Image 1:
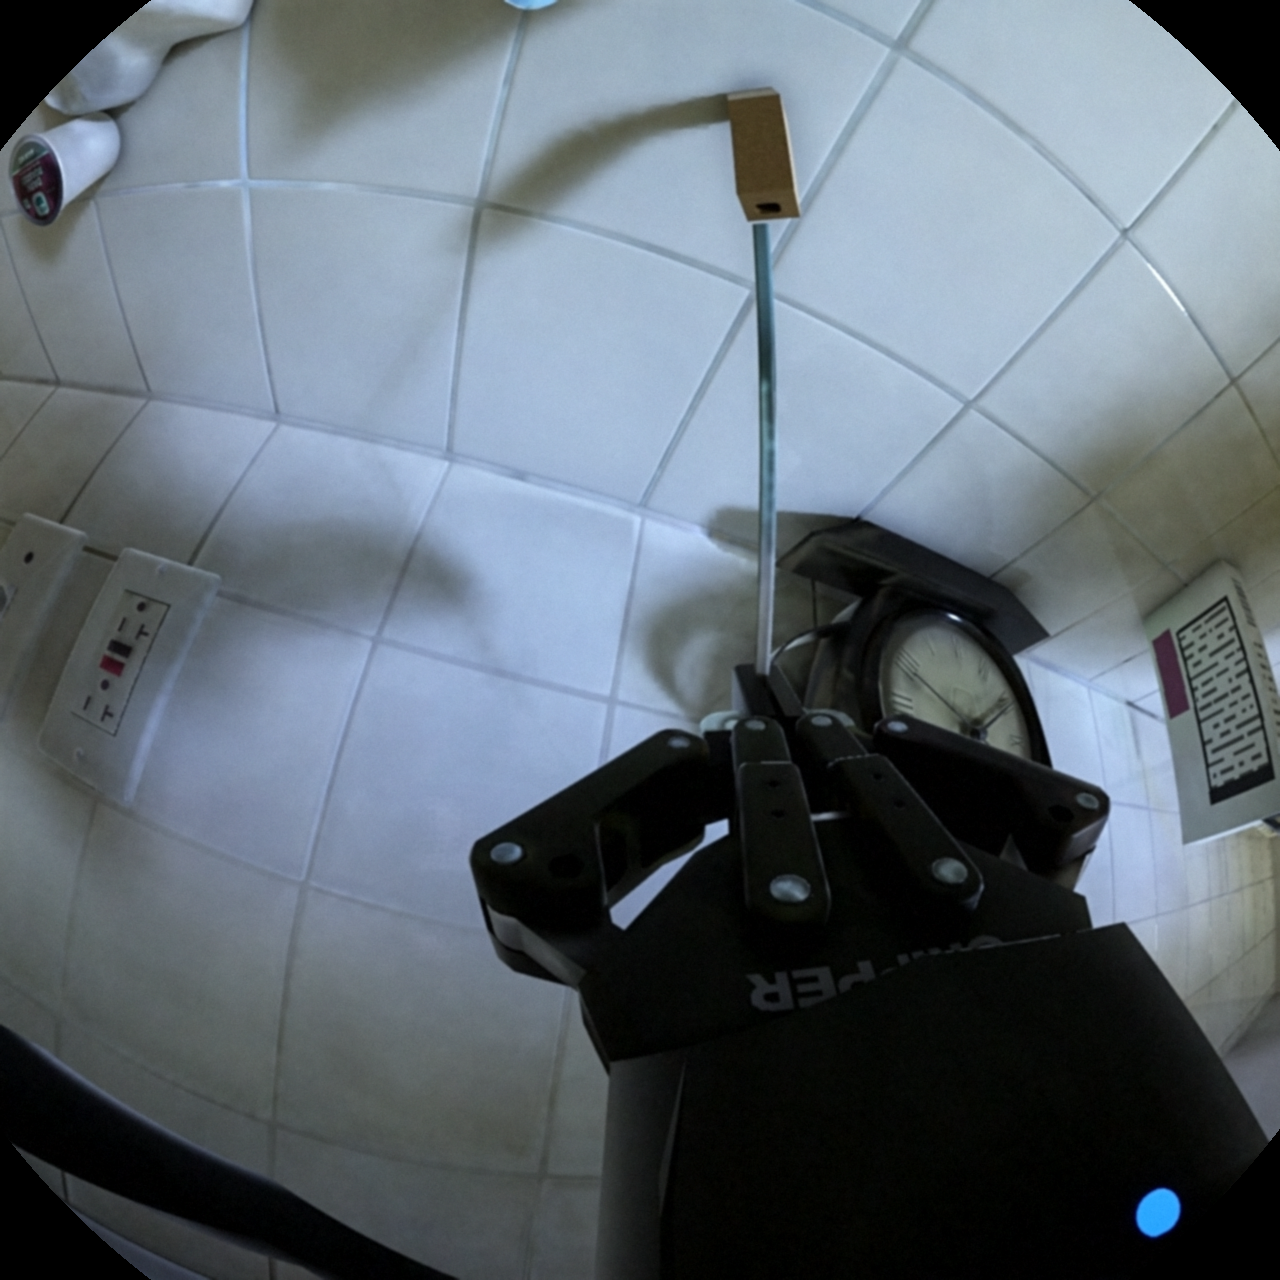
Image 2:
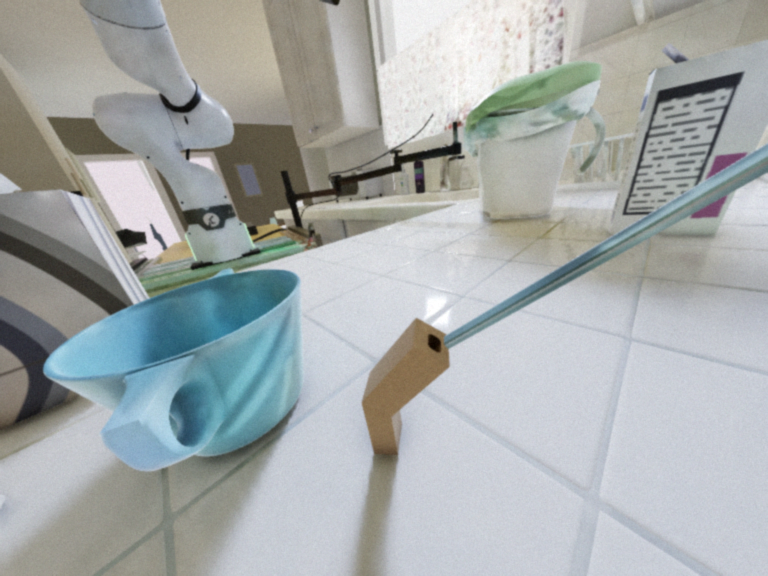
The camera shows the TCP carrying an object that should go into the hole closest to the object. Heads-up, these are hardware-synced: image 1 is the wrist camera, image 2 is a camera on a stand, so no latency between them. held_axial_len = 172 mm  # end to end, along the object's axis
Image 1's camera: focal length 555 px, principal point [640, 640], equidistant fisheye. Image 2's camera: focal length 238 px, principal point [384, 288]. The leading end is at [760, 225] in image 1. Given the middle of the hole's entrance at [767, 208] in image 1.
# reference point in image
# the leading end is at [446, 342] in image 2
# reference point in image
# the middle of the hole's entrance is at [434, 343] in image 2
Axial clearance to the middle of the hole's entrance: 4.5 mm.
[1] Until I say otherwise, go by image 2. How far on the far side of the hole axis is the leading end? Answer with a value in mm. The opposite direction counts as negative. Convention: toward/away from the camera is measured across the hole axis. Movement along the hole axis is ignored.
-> -1.3

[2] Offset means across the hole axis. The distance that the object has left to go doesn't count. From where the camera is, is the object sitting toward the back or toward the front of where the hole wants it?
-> front

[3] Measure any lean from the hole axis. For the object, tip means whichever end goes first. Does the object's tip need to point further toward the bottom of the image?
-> Yes

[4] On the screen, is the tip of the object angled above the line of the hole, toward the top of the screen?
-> Yes

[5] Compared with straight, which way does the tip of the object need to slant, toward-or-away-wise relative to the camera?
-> Away from the camera

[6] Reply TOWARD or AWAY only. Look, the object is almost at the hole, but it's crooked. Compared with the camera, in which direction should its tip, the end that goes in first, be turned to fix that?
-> AWAY

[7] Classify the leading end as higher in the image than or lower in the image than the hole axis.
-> lower

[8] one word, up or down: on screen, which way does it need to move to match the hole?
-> up
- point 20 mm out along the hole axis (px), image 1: [773, 269]
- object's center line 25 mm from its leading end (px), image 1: [765, 311]
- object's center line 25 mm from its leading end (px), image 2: [521, 299]
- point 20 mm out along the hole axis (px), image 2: [475, 302]
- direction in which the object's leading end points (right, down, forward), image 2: [-0.63, 0.57, 0.53]
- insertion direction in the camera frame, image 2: [-0.47, 0.70, 0.53]
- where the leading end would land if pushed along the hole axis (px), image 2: [438, 350]
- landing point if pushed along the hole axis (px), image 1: [759, 212]

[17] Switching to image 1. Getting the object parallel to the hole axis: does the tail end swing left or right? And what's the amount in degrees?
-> 1.0° right

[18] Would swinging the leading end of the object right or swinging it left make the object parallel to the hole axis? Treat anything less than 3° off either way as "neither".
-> neither

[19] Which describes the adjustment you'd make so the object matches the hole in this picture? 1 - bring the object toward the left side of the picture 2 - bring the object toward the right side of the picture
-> 2

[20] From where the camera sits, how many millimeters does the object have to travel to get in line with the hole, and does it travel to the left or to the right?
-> 2.2 mm, to the right
